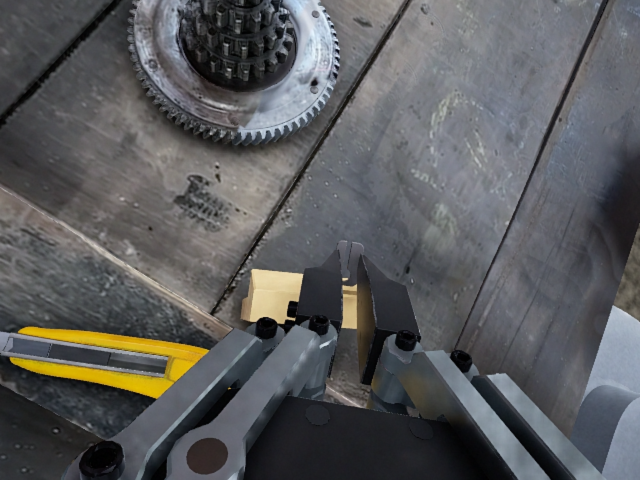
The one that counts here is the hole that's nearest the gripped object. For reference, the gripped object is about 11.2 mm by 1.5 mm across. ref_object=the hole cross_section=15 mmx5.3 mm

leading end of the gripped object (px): (343, 284)
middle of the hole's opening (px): (344, 292)
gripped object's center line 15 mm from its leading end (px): (349, 251)
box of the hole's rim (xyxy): [325, 288, 362, 295]
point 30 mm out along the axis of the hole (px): (356, 222)
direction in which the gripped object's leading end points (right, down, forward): [-0.16, 0.95, 0.26]
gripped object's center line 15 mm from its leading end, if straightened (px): (349, 250)
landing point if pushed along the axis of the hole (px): (341, 291)

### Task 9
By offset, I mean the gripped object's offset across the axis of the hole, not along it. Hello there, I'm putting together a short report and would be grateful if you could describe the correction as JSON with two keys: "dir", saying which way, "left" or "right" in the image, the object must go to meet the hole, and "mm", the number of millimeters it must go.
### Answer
{"dir": "right", "mm": 1}

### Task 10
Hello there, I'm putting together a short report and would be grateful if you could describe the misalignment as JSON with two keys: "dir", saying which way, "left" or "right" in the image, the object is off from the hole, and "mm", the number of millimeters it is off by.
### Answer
{"dir": "left", "mm": 1}

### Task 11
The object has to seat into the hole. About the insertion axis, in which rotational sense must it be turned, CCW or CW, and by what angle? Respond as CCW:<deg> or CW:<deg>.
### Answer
CCW:12

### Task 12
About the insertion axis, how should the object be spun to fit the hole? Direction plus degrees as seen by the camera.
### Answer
CCW 12°
